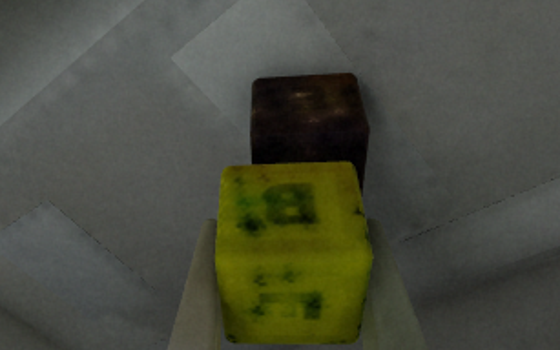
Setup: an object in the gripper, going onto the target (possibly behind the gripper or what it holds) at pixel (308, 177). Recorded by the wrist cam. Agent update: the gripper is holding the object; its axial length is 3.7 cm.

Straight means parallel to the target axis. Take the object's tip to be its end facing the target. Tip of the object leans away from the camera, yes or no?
No
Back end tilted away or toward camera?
away
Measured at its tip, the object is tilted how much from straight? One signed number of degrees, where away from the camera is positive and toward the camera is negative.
-2°
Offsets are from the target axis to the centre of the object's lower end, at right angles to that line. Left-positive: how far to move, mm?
-7.3 mm
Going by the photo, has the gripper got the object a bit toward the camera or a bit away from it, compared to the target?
A bit toward the camera, 4.6 mm.
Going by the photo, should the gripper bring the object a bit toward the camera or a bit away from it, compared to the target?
A bit away from the camera, 4.6 mm.
